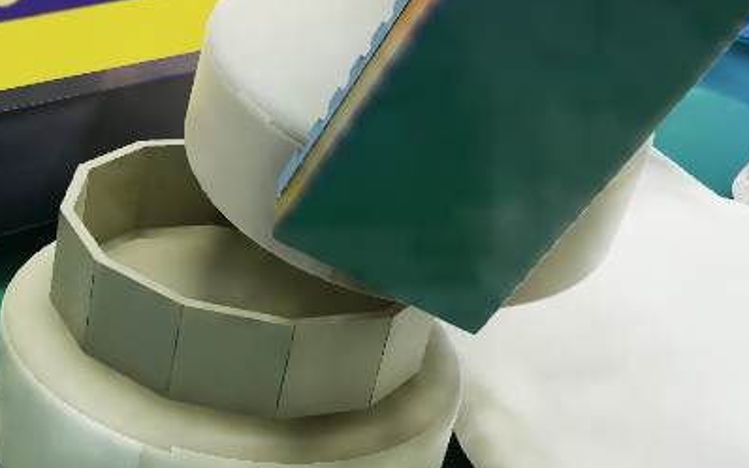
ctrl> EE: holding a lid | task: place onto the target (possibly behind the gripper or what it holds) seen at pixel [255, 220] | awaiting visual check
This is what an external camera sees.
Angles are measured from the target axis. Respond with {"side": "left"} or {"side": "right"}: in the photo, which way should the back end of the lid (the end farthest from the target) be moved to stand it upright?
{"side": "left"}
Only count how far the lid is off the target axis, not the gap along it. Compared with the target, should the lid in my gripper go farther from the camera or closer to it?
It should go closer to the camera.
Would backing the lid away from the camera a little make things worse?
Yes
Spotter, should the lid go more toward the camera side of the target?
Yes
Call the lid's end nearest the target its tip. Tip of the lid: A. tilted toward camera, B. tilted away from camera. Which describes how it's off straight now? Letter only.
B
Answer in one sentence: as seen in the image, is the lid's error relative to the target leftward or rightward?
Its error is rightward.
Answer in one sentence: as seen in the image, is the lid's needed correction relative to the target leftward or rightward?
Its needed correction is leftward.
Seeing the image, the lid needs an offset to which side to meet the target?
The left
